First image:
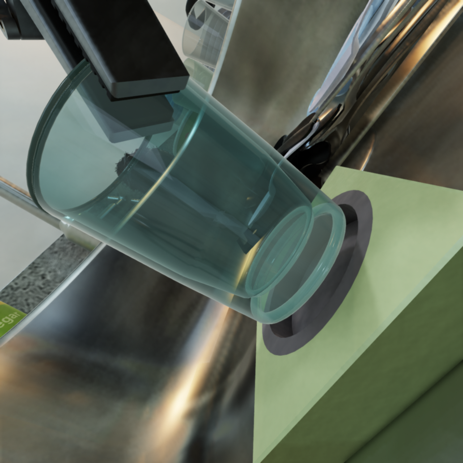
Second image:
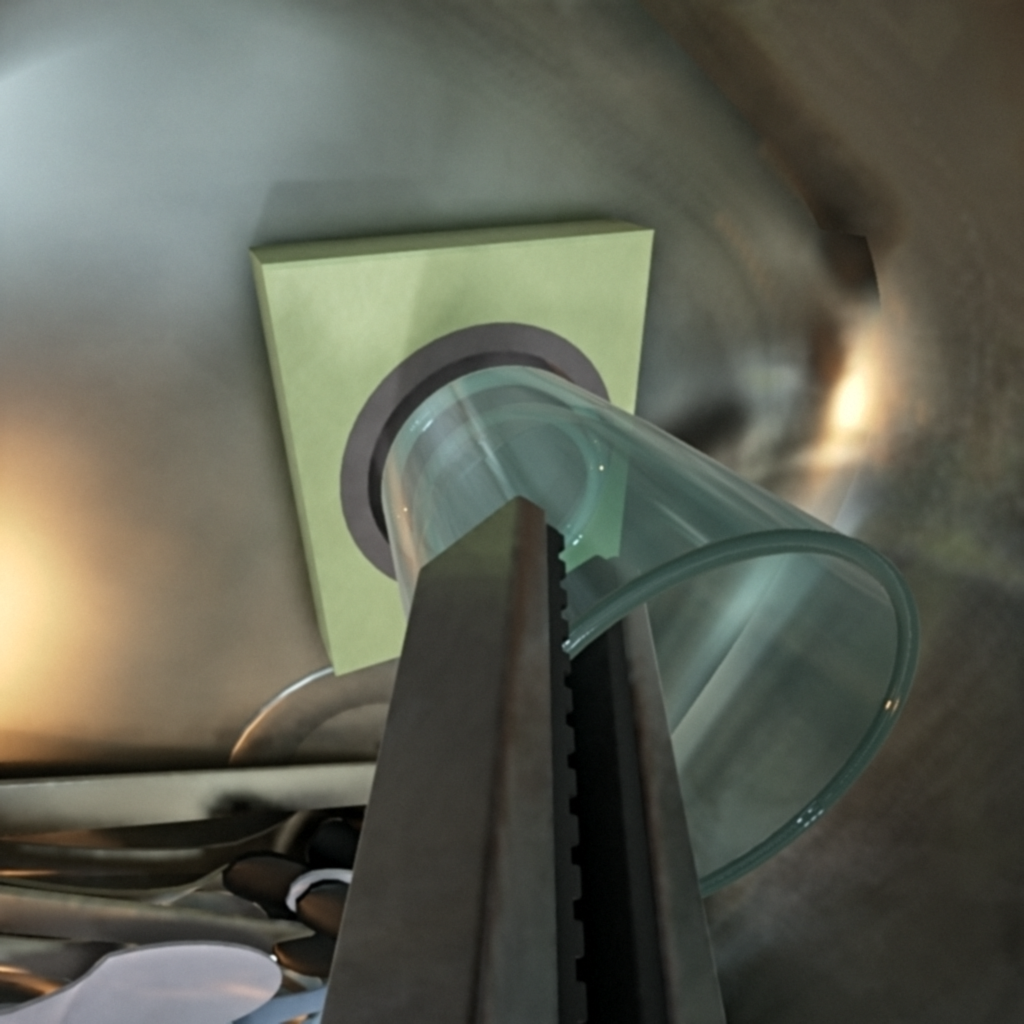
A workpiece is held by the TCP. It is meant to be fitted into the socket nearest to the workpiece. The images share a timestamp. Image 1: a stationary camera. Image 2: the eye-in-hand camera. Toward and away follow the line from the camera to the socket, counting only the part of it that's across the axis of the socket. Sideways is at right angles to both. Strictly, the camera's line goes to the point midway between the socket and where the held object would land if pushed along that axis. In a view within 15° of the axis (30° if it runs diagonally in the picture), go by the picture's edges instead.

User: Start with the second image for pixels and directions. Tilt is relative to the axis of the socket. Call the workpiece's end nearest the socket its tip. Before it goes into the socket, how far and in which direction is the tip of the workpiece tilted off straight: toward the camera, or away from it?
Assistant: 5° away from the camera
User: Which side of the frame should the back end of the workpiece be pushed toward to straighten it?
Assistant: Right
